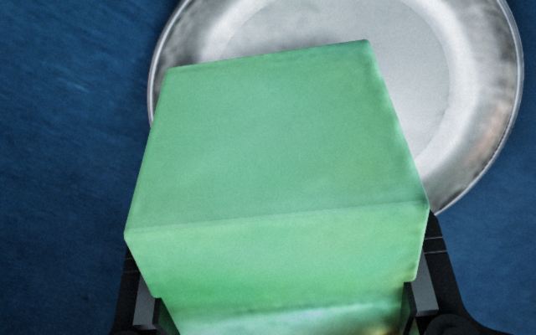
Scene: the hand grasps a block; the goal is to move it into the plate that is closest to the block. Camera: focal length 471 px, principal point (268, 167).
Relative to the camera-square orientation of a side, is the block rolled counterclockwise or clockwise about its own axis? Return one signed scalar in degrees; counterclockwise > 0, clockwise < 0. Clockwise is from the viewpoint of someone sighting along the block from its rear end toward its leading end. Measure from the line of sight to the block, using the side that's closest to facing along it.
5

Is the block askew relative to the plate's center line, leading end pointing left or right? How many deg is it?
1 degree right

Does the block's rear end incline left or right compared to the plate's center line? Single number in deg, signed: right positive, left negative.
-1

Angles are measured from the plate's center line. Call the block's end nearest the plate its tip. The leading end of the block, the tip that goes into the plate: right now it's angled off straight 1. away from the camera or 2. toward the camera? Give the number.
2

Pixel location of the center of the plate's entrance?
(331, 122)

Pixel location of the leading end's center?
(275, 134)

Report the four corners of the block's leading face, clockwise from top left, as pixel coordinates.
(162, 57), (369, 38), (363, 194), (205, 205)

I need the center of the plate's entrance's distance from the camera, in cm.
18.1 cm

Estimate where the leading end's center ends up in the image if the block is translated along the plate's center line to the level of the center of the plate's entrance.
(275, 125)

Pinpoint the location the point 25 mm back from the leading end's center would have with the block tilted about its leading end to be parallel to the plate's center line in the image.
(275, 176)
